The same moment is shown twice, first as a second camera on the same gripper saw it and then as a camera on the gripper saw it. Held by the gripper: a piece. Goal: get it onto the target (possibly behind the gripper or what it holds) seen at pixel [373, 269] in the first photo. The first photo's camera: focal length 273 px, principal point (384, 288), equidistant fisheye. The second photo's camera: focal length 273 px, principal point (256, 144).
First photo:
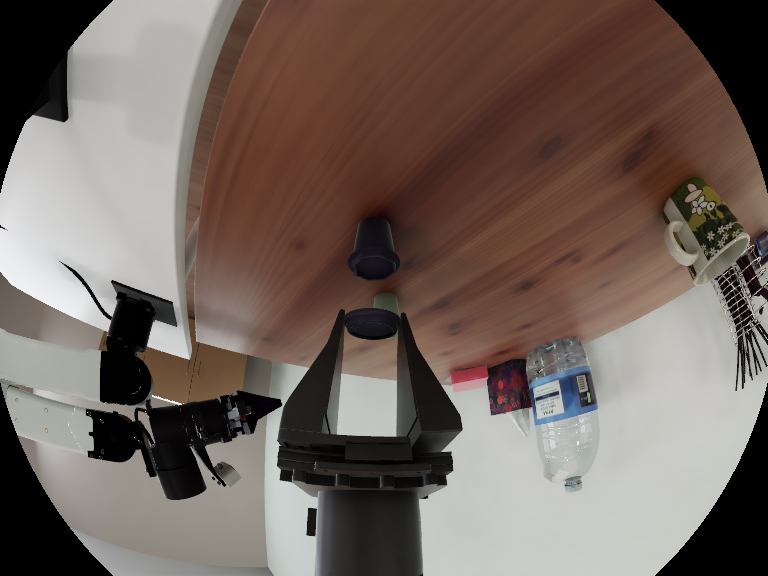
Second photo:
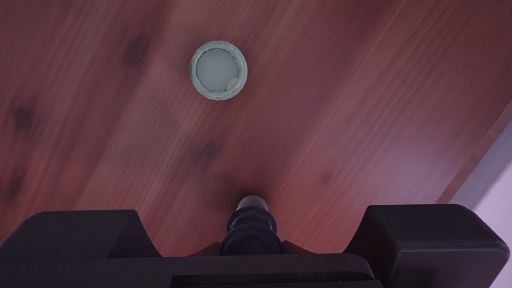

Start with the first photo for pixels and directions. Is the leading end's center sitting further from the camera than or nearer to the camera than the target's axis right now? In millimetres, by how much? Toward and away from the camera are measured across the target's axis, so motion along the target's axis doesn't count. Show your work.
The first photo: leading end at (372, 320), target at (373, 269)
The second photo: leading end at (251, 252), target at (251, 232)
Let g be the gap along the axis, d the offset away from the first photo's camera, and s the offset to the right in the first photo
s ≈ -1.0 mm
In the first photo it looks 32.3 mm out along the axis: 0.82 g + 0.58 d = 32.3
In the second photo it looks 10.8 mm out along the axis: 0.49 g - 0.87 d + 0.09 s = 10.8
Solving: g = 34.5 mm, d = 6.9 mm
Answer: 6.9 mm further
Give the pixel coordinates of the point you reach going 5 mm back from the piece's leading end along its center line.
(372, 328)
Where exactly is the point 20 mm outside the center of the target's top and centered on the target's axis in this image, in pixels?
(373, 295)
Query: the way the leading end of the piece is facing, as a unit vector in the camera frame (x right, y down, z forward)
[0.01, -0.86, 0.52]
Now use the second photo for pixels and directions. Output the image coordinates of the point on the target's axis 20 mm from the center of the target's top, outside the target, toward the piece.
(251, 249)
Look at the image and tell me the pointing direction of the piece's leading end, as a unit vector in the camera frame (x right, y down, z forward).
[-0.03, -0.19, 0.98]
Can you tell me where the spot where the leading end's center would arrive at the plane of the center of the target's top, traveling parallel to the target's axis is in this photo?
(252, 223)
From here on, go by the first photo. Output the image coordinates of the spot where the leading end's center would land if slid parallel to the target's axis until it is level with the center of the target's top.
(372, 274)
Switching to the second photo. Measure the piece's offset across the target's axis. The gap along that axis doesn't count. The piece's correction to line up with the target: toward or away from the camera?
Away
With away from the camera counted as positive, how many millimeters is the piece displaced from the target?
-7.1 mm
